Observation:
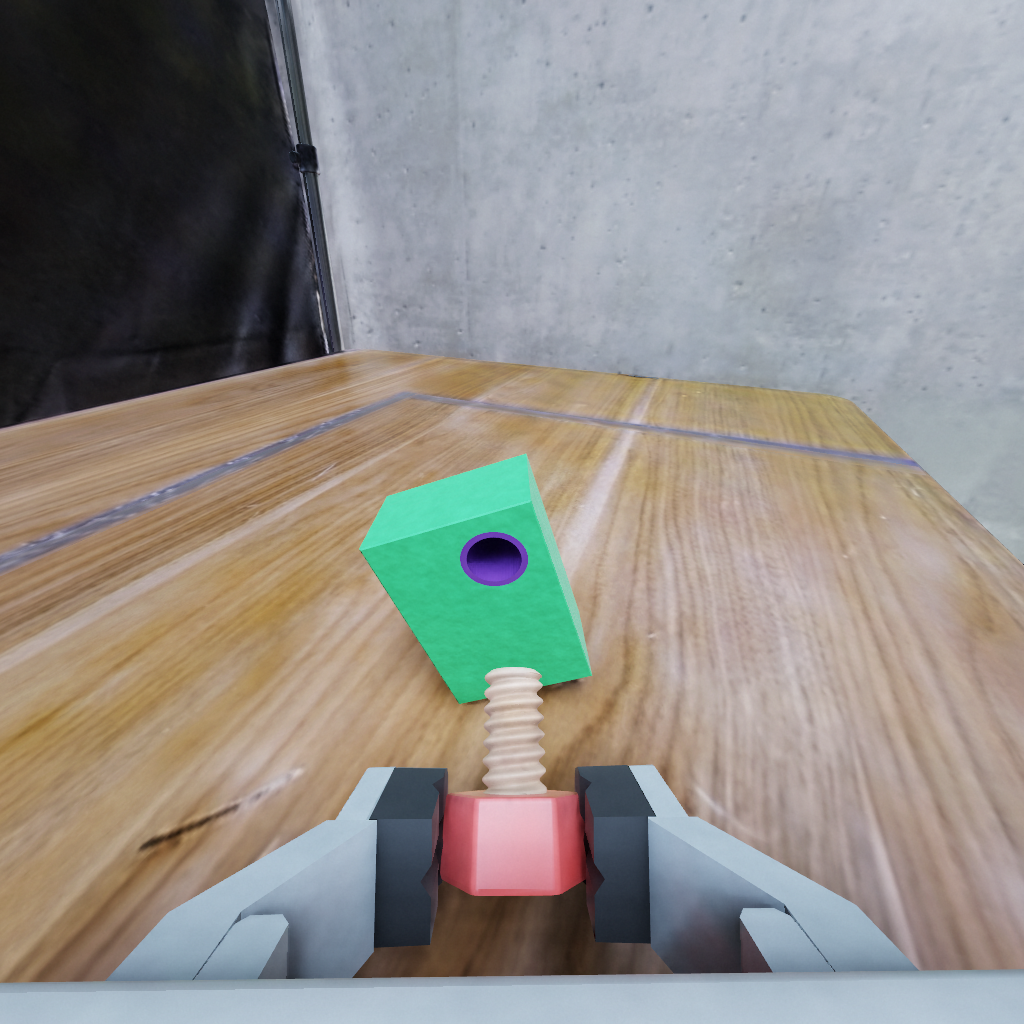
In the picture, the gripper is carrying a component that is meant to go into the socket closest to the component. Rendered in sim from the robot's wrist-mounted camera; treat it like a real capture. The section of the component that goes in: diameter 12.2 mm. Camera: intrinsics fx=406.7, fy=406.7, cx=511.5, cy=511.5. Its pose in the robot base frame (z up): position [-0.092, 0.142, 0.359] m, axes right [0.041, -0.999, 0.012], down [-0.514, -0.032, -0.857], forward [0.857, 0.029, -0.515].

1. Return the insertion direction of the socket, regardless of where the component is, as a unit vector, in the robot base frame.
[1.00, 0.05, 0.00]
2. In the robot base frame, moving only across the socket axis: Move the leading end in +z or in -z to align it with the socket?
+z
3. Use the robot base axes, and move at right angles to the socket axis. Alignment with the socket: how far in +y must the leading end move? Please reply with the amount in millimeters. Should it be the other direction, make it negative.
4.9
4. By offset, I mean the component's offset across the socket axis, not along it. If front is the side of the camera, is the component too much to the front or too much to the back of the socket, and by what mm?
Too much to the back, 7.8 mm.
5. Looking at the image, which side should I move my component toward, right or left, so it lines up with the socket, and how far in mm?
Left, 5.0 mm
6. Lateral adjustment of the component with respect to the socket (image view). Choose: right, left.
Left
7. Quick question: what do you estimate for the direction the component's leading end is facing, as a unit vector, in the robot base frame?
[0.89, 0.05, 0.46]
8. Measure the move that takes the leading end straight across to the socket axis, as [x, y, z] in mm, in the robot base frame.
[-0.2, 4.9, 7.9]
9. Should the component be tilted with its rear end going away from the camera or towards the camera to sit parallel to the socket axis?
towards
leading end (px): x=513, y=671
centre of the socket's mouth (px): x=494, y=560
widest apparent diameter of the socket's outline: 55 px
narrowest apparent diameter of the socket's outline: 44 px
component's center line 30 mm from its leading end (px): x=514, y=852
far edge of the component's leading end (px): x=512, y=676
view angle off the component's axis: 80°
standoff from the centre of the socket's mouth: 28.6 mm
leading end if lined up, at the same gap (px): x=490, y=646
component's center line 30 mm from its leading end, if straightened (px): x=515, y=840
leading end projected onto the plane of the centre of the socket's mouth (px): x=512, y=583
